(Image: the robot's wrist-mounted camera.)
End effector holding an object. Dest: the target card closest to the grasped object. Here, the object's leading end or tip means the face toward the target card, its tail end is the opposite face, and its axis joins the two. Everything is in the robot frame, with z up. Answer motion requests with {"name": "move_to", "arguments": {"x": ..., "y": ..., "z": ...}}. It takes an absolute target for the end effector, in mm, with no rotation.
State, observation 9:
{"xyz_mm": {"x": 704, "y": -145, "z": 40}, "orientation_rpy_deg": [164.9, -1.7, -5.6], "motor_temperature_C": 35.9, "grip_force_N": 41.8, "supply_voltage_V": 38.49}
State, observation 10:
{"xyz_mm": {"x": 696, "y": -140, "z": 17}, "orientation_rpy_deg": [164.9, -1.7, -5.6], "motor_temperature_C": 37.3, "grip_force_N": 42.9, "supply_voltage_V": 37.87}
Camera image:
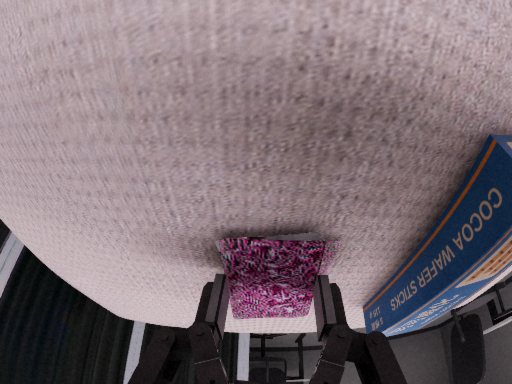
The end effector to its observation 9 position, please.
{"name": "move_to", "arguments": {"x": 704, "y": -145, "z": 40}}
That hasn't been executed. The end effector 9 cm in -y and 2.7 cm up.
{"name": "move_to", "arguments": {"x": 696, "y": -230, "z": 44}}
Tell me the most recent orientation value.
[164.9, -1.7, -5.6]
